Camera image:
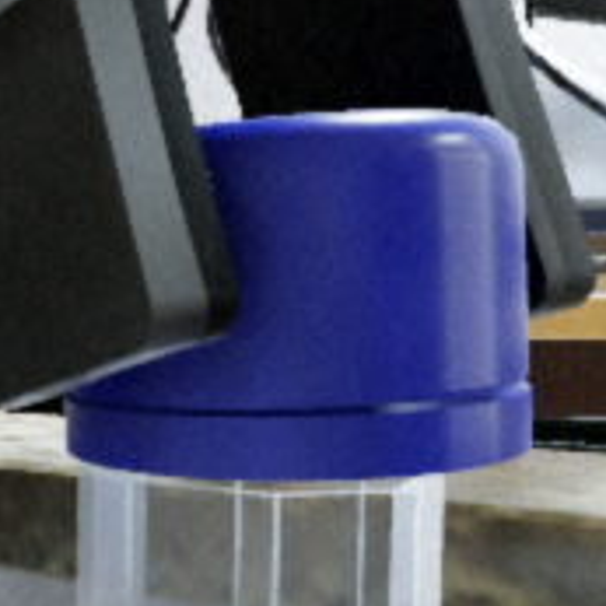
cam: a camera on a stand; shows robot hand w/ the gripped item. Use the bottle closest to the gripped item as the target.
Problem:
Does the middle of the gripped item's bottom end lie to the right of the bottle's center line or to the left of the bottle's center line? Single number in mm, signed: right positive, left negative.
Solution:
2.1

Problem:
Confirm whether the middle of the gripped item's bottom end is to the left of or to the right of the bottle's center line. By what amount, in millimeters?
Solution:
Right, 2.1 mm

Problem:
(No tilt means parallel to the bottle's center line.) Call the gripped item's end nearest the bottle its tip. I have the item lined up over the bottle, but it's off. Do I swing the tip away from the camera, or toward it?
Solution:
Toward the camera.

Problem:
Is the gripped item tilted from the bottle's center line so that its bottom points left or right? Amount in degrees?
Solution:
Right, 3 degrees

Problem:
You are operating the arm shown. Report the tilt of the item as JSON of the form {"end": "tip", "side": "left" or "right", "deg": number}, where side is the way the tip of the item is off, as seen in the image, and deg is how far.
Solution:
{"end": "tip", "side": "right", "deg": 3}

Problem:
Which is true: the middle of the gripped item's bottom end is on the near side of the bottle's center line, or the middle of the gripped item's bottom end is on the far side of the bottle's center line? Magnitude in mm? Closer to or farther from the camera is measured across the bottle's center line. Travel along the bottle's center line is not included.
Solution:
Near side, 2.2 mm
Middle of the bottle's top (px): (256, 466)
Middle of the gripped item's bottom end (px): (285, 441)
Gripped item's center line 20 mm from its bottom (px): (276, 162)
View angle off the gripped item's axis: 81 degrees
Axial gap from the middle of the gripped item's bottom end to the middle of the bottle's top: 2.2 mm
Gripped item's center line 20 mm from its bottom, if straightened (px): (289, 163)
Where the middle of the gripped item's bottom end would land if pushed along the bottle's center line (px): (285, 471)
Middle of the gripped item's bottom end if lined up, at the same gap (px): (256, 436)
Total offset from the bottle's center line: 3.0 mm
